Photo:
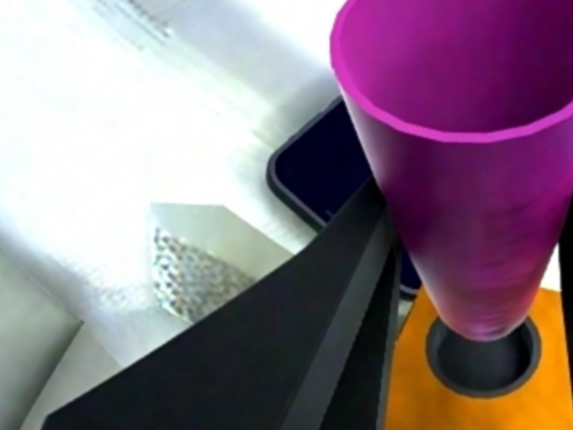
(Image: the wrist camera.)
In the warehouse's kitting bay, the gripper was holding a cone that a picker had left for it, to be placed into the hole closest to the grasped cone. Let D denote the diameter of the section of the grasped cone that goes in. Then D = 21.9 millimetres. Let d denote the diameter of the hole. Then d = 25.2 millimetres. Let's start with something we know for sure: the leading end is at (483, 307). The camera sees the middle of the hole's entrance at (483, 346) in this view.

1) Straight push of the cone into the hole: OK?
Yes. It's lined up and straight, so push it straight in.
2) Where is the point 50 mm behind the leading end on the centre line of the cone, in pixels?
(480, 185)
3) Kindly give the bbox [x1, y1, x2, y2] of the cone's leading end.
[443, 273, 524, 343]
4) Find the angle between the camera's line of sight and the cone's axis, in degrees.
24°
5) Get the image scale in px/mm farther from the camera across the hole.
3.5
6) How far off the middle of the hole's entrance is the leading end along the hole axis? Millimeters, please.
27.7 mm
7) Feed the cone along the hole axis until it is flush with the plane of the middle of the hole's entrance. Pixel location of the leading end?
(482, 348)
